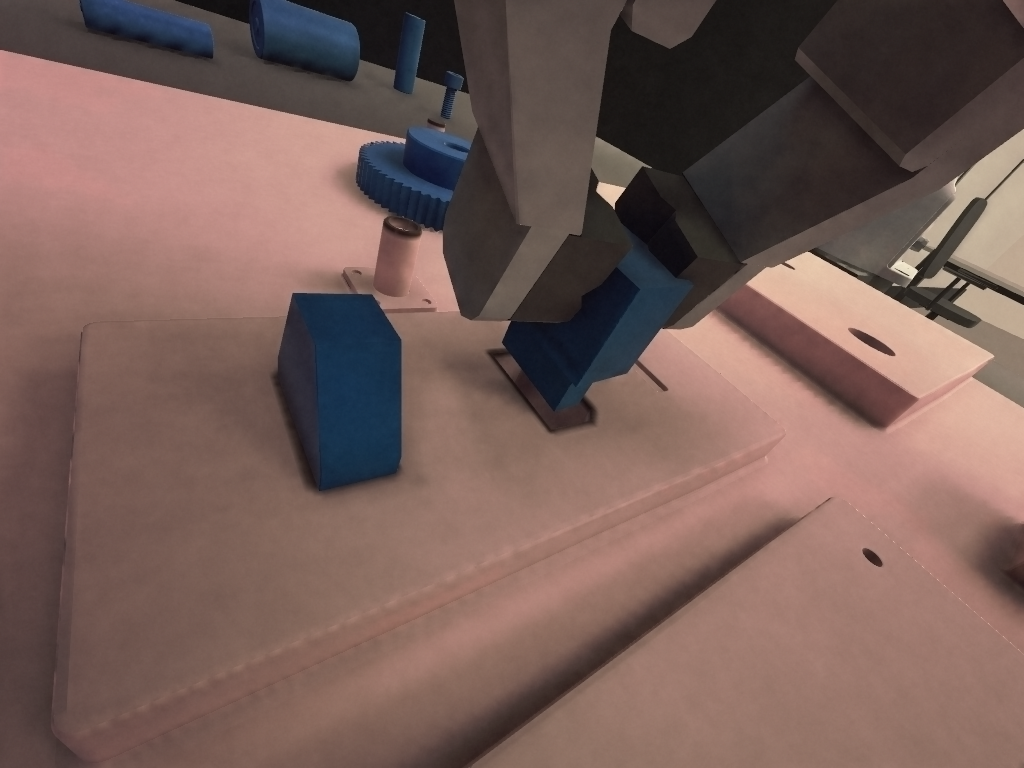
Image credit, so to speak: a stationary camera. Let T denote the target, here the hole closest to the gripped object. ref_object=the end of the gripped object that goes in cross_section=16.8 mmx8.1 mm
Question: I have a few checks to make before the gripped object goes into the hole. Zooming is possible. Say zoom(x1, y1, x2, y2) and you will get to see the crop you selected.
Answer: zoom(410, 200, 660, 450)
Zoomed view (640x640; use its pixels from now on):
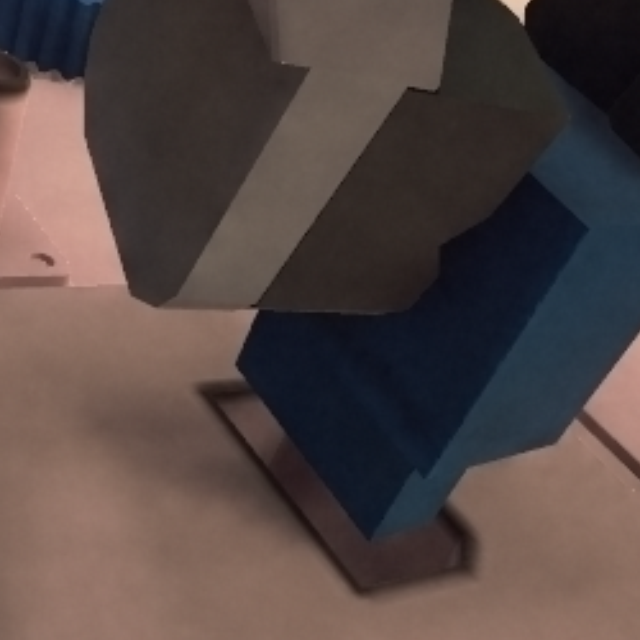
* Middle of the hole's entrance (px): (344, 472)
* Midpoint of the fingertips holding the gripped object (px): (394, 247)
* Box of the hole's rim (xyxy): [216, 386, 461, 582]
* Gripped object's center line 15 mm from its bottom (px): (439, 266)
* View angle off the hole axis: 56°
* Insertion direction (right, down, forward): [-0.32, 0.74, 0.59]
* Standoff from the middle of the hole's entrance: 3.6 mm
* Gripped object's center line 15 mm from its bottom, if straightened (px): (430, 251)
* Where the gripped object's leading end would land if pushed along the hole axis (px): (322, 478)
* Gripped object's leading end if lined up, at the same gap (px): (363, 434)

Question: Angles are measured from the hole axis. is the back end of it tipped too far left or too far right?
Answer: right

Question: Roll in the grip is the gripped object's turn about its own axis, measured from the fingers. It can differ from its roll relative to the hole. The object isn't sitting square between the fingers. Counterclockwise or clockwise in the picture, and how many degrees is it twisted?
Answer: Counterclockwise, 11°

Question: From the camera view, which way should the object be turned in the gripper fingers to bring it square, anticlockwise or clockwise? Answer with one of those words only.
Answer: clockwise

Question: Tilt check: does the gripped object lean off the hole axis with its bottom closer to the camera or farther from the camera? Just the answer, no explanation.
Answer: Farther

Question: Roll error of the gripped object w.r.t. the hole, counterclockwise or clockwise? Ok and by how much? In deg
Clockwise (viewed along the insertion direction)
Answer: Counterclockwise, 3°

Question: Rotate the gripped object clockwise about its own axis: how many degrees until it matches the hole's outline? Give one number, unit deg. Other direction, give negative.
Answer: 3

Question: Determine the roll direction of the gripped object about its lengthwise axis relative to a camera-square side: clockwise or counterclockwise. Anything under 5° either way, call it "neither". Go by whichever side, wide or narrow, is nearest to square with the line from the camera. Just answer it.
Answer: Clockwise

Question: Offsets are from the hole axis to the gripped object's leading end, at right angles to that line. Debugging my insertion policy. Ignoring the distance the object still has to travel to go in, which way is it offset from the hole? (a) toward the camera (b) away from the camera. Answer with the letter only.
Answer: a
